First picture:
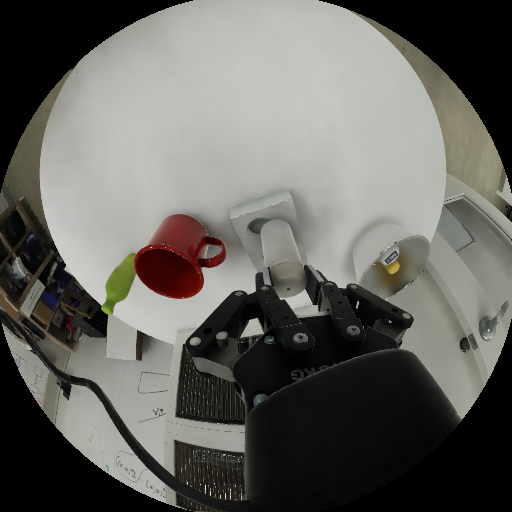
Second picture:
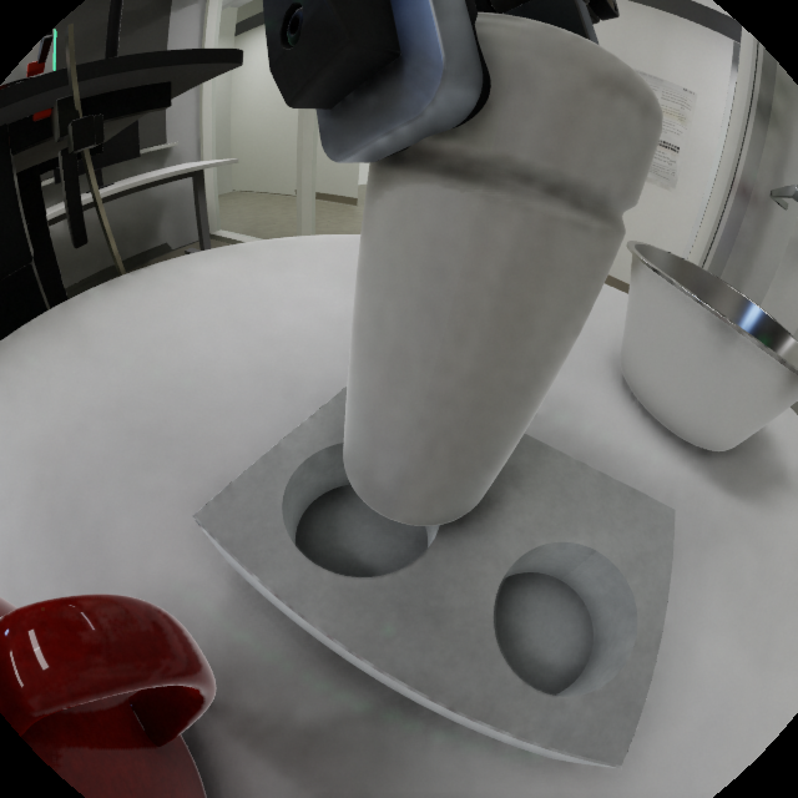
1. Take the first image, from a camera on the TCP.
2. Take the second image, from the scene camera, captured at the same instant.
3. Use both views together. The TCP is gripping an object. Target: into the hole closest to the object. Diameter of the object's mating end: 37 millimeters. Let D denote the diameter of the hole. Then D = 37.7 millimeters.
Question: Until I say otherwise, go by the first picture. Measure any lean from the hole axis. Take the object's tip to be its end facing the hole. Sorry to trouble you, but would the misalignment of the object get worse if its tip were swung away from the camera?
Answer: No

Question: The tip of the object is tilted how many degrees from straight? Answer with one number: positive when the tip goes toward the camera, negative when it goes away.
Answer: +4°

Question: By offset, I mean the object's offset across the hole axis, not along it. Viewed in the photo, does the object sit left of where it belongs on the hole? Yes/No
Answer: No

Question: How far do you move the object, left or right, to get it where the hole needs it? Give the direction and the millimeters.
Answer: 16.9 mm left

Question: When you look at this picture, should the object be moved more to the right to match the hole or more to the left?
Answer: left
